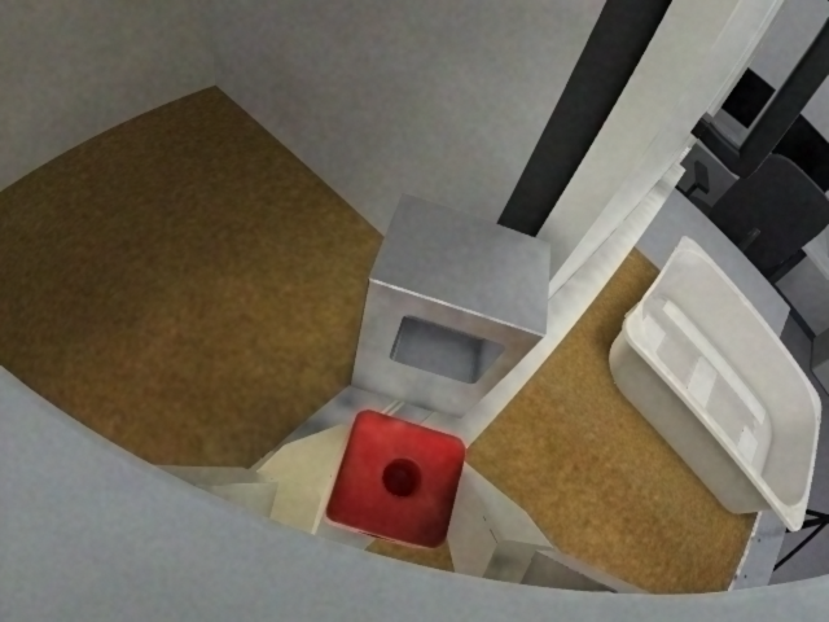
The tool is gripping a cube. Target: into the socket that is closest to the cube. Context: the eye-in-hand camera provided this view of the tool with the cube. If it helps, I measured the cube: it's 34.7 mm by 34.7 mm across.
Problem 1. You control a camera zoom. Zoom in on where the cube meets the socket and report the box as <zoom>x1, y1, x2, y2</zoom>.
<zoom>310, 200, 660, 550</zoom>
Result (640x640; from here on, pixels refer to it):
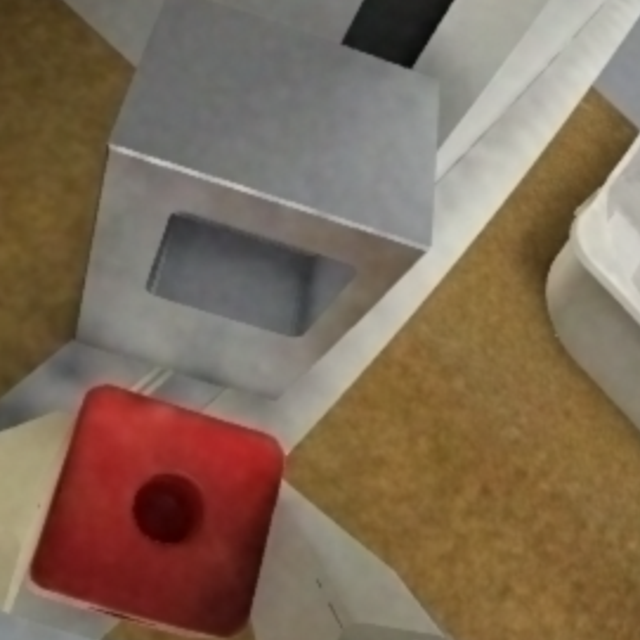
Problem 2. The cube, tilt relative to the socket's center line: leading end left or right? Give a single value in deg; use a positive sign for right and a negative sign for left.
0
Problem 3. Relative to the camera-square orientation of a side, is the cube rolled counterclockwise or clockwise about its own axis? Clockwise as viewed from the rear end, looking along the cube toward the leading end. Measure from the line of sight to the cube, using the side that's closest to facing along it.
clockwise
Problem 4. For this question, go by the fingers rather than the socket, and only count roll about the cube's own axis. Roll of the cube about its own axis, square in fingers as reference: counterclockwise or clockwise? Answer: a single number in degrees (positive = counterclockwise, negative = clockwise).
-3
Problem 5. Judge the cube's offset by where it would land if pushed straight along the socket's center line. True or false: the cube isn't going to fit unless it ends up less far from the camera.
True
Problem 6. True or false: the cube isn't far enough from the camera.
False
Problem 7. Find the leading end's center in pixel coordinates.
[172, 431]
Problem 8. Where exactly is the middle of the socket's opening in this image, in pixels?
[243, 281]
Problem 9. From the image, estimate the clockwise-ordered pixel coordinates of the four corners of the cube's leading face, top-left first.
[94, 373], [292, 436], [233, 475], [74, 425]
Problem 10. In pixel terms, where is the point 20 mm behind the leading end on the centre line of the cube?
[144, 536]
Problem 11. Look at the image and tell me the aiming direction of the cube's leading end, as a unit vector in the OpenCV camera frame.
[0.24, -0.80, 0.55]
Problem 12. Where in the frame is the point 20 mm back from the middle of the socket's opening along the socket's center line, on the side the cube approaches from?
[221, 375]
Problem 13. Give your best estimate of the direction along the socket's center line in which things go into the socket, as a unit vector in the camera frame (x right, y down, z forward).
[0.23, -0.80, 0.55]
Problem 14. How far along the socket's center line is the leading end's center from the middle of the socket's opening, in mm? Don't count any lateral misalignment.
31.5 mm
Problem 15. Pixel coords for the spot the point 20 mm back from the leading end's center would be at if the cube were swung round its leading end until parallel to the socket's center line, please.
[144, 536]
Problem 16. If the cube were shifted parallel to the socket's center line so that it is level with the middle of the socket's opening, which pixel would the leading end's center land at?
[211, 282]
